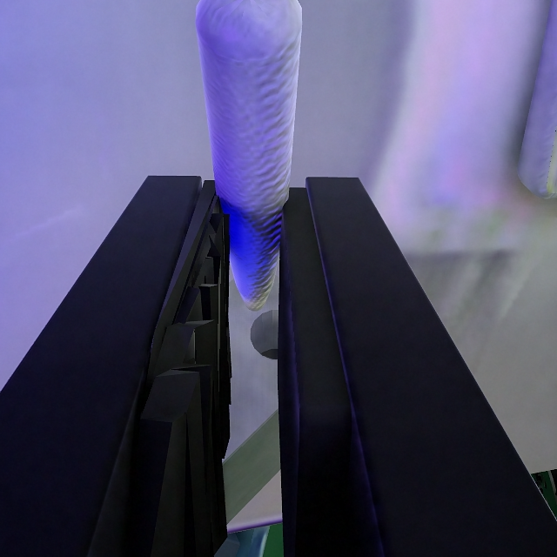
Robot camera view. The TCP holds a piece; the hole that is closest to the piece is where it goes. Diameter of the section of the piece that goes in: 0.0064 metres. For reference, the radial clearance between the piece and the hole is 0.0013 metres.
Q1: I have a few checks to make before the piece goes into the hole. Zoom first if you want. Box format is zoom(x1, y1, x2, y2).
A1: zoom(120, 140, 370, 390)
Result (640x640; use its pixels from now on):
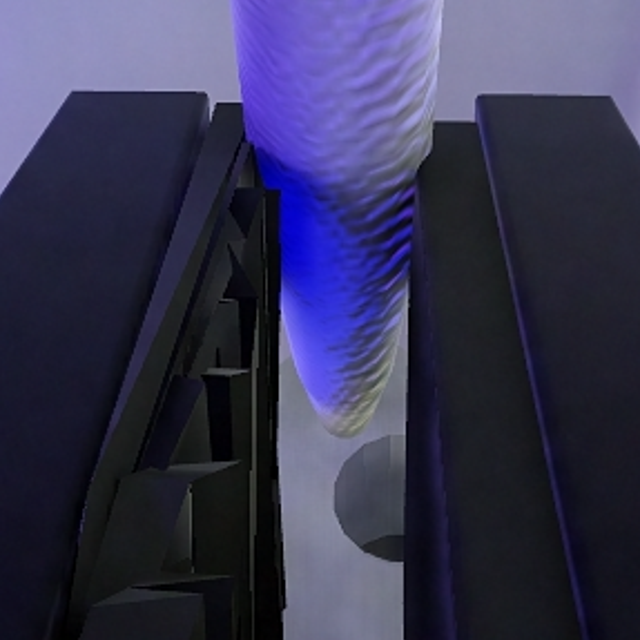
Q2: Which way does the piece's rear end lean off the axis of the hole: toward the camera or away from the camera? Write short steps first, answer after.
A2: If it were straight, the piece would be seen about 28° from end-on
It's seen about 21° from end-on
Its rear end leans 28 - 21 = 7° toward the camera, so its leading end points away from the camera
So: toward
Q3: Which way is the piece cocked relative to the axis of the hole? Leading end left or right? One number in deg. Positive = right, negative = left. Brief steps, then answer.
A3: Leading end at (345, 417)
30 mm back along its center line: (342, 187)
If it were straight, that would be at (336, 119)
The difference has a component of 7.4 px right
At about 21.22 px/mm, that's 7.4 / 21.22 = 0.3 mm
Its rear end leans asin(0.3 / 30) = 1° that way, so its leading end points left
So: -1
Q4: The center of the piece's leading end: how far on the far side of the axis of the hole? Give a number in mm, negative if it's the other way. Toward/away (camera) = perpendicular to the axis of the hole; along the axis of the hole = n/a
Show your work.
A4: Leading end at (345, 417), hole at (403, 497)
Gap along the axis ≈ 3.8 mm
Pushed straight in, it lands at (346, 444)
Its miss has a component of 52.2 px away from the camera
Scale that way ≈ 13.95 px/mm
Offset = 52.2 / 13.95 = 3.7 mm
So: 3.7
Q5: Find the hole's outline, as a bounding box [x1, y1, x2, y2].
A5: [333, 434, 474, 562]
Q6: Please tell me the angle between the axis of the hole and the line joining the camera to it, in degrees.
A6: 25°
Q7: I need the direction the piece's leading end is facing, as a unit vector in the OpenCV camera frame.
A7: [-0.03, 0.39, 0.92]
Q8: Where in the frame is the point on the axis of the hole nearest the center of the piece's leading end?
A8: (404, 470)
